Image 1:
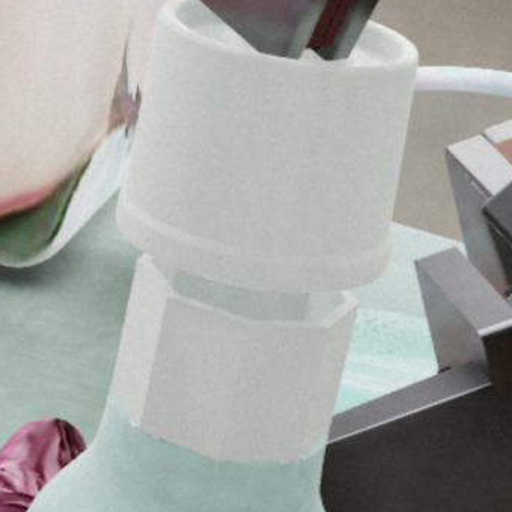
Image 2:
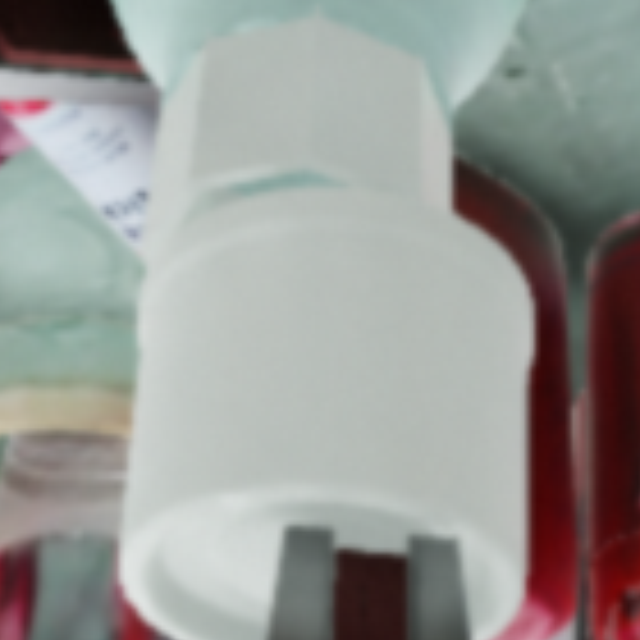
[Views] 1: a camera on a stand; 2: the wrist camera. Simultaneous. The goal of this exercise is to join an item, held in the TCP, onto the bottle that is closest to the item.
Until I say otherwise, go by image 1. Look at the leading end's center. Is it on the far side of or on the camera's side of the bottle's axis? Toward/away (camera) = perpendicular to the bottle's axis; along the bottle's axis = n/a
Camera's side
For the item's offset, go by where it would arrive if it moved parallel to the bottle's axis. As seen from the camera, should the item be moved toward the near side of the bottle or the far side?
far
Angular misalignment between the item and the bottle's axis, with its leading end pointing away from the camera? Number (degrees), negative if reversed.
-3
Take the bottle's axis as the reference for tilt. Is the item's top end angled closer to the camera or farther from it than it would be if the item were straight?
It's angled farther from the camera.
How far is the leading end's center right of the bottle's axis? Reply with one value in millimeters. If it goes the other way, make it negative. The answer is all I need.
-0.6
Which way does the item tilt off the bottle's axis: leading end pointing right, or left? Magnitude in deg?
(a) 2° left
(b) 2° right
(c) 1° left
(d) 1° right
b
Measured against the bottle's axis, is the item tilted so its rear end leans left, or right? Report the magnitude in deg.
Left, 2°
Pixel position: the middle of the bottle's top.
(248, 280)
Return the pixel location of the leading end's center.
(249, 248)
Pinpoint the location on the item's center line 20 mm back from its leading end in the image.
(279, 80)
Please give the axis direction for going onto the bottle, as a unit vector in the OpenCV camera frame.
[-0.19, 0.94, 0.30]
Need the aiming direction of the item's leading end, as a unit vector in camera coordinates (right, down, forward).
[-0.15, 0.96, 0.25]
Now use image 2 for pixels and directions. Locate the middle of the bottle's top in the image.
(297, 268)
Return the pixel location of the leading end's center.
(337, 303)
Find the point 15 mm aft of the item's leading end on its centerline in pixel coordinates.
(328, 463)
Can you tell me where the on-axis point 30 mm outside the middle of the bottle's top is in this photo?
(277, 579)
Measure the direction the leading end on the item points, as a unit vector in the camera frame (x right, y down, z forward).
[0.04, -0.81, 0.59]
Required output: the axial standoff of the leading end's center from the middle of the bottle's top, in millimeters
5.3 mm
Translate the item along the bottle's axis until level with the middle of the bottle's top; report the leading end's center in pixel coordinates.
(339, 254)
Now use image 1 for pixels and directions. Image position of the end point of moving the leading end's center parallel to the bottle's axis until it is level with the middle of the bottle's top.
(240, 291)
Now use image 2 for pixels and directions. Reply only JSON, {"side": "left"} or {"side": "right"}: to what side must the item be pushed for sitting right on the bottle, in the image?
{"side": "left"}
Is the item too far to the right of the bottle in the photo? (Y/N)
Y
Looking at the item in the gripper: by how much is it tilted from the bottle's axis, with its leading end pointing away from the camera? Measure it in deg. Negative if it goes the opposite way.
-3
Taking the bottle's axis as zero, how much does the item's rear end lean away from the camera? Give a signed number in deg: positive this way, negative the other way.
3
